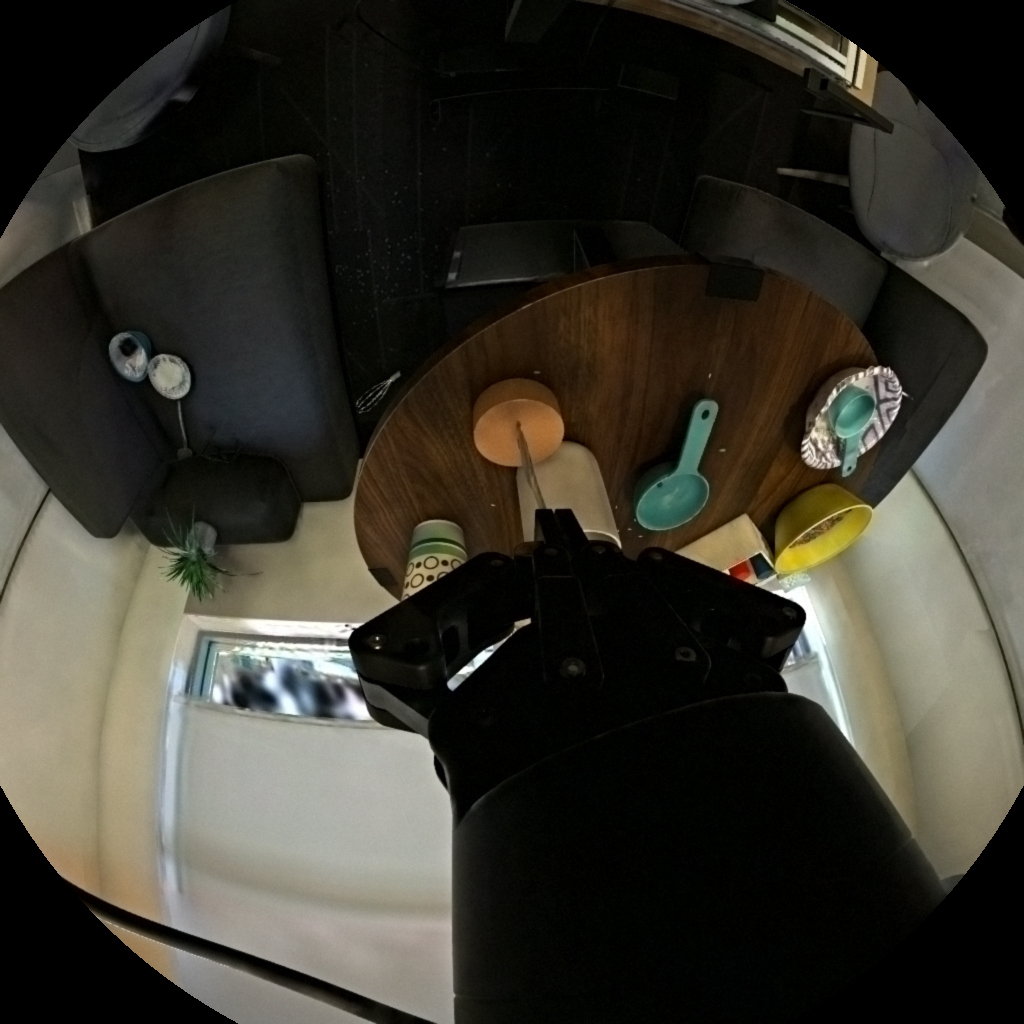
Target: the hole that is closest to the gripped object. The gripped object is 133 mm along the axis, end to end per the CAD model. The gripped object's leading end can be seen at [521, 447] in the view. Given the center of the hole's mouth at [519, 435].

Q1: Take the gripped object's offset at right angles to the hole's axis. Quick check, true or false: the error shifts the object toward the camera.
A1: True
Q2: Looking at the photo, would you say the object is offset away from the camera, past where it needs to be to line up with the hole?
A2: No
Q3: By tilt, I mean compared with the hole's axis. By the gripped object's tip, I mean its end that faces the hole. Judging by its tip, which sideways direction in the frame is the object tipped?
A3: Left
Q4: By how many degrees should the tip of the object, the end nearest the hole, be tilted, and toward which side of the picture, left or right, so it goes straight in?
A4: 3.7° to the right
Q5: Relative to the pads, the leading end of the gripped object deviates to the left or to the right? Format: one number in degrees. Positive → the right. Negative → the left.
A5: -1.8
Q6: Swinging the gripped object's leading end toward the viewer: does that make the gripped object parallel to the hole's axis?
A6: yes
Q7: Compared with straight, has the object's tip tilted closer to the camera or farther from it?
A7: Farther from the camera.
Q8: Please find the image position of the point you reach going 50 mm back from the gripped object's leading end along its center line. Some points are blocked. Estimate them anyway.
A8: [531, 476]
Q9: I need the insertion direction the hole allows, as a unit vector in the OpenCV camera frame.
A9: [-0.09, -0.80, 0.59]
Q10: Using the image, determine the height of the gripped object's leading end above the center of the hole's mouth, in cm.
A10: 3.59 cm
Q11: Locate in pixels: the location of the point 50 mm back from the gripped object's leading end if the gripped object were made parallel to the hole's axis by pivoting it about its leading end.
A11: [530, 504]
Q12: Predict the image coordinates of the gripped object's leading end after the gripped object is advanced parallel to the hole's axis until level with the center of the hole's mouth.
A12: [516, 414]
